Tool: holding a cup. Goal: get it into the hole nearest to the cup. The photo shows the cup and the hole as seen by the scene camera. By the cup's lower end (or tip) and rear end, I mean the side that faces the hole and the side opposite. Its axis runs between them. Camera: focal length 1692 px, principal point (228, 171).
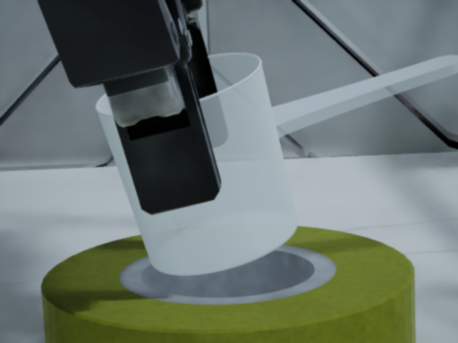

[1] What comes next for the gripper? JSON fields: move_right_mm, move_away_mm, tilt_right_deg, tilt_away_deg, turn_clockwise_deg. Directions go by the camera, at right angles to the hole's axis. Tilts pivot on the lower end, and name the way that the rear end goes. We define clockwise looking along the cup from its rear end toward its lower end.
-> {"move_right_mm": 0.4, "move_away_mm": -1.1, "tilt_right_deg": 13, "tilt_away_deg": 5, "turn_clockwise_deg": 0}
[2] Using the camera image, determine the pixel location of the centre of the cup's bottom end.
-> (225, 243)
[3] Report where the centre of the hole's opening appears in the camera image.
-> (227, 271)
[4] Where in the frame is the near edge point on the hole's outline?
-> (228, 297)
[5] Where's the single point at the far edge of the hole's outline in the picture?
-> (226, 248)
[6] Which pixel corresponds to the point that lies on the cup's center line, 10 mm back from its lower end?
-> (215, 211)
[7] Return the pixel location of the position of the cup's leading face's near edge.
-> (227, 271)
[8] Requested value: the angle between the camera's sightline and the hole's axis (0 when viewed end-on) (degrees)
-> 73.5 degrees
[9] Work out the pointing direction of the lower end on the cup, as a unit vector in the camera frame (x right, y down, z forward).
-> [0.26, 0.92, 0.30]
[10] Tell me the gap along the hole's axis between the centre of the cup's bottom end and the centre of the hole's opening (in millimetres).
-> 7.9 mm
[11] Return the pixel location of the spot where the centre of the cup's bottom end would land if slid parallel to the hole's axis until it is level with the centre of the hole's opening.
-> (226, 270)
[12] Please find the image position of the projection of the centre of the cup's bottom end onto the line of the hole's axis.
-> (226, 244)
